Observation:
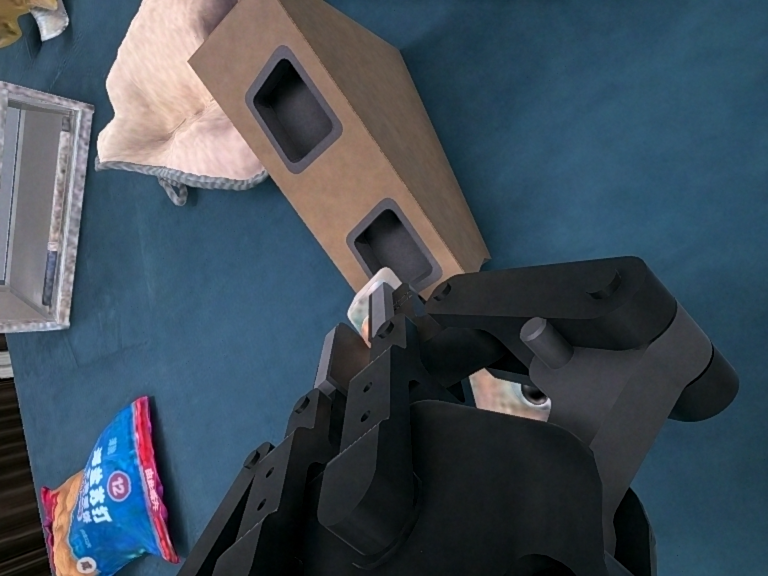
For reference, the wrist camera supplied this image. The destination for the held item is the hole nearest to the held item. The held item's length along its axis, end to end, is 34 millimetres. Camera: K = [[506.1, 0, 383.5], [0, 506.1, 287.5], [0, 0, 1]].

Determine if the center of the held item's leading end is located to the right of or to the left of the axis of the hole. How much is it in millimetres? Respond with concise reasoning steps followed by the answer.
Leading end at (388, 307), hole at (390, 255)
Gap along the axis ≈ 9.3 mm
Pushed straight in, it lands at (395, 297)
Its miss has a component of 5.9 px to the right
Scale that way ≈ 2.38 px/mm
Offset = 5.9 / 2.38 = 2.5 mm
Answer: right, 2.5 mm
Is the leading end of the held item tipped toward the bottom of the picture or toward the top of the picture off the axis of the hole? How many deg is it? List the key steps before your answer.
Leading end at (388, 307)
10 mm back along its center line: (386, 315)
If it were straight, that would be at (380, 318)
The difference has a component of 3.1 px toward the top of the picture
At about 2.35 px/mm, that's 3.1 / 2.35 = 1.3 mm
Its rear end leans asin(1.3 / 10) = 7° that way, so its leading end points toward the bottom of the picture
Answer: down, 7°
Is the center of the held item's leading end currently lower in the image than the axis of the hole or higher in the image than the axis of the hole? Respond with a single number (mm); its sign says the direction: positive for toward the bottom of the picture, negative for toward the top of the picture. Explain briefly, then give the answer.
Leading end at (388, 307), hole at (390, 255)
Gap along the axis ≈ 9.3 mm
Pushed straight in, it lands at (395, 297)
Its miss has a component of 41.9 px toward the bottom of the picture
Scale that way ≈ 2.27 px/mm
Offset = 41.9 / 2.27 = 18.5 mm
Answer: 18.5
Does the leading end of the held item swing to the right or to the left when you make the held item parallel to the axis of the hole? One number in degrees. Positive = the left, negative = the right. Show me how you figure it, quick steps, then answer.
Leading end at (388, 307)
10 mm back along its center line: (386, 315)
If it were straight, that would be at (380, 318)
The difference has a component of 5.6 px to the right
At about 2.54 px/mm, that's 5.6 / 2.54 = 2.2 mm
Its rear end leans asin(2.2 / 10) = 13° that way, so its leading end points to the left
Answer: -13
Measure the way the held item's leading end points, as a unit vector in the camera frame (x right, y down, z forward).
[0.09, -0.28, 0.95]
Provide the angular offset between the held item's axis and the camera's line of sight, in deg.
19°
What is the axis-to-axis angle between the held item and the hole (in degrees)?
15°
